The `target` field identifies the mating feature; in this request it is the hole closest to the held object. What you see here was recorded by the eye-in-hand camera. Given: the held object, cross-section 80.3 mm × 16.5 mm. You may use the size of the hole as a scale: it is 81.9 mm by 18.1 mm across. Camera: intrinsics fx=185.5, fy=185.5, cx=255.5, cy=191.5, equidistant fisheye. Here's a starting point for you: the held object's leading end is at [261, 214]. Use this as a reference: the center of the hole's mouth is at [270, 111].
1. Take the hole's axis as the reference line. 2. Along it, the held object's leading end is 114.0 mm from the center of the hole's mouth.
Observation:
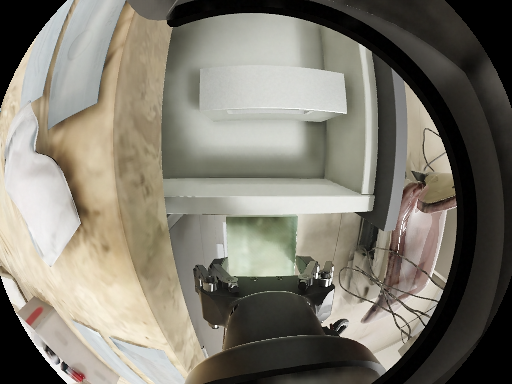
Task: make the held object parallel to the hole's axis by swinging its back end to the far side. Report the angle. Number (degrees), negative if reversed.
7
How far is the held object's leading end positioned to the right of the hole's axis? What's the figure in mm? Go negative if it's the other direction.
-11.0
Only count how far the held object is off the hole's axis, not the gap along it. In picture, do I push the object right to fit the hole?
Yes
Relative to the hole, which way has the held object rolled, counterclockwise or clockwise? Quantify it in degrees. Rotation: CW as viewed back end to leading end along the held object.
Counterclockwise, 4 deg
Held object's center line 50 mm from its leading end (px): [261, 254]
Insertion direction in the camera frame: [-0.02, -0.97, -0.23]
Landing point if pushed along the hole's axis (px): [259, 111]
